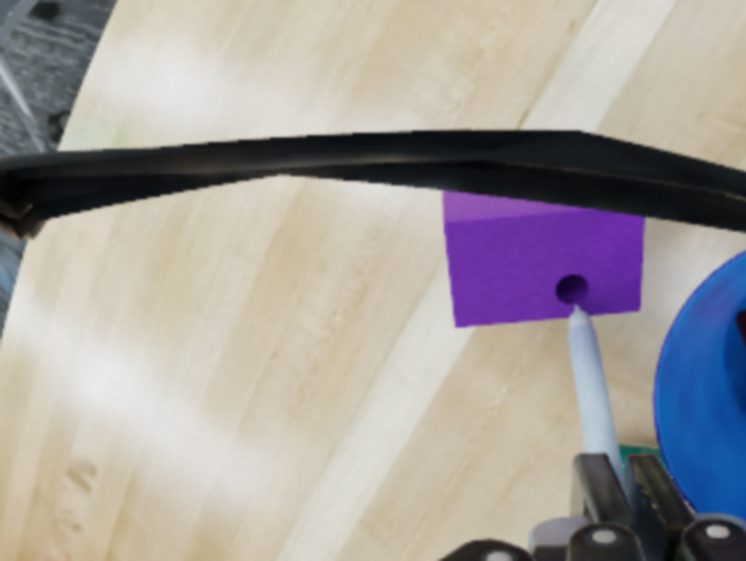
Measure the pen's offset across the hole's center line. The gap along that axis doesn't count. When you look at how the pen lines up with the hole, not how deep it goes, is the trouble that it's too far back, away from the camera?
Yes

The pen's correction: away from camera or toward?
Toward the camera.

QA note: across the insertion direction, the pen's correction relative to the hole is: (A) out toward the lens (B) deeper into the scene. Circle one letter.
A

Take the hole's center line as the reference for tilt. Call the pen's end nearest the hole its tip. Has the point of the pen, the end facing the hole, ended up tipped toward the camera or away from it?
Toward the camera

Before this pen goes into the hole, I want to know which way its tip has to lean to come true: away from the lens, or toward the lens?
Away from the lens

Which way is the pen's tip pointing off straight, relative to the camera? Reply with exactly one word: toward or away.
toward

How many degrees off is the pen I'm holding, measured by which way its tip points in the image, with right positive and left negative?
4°
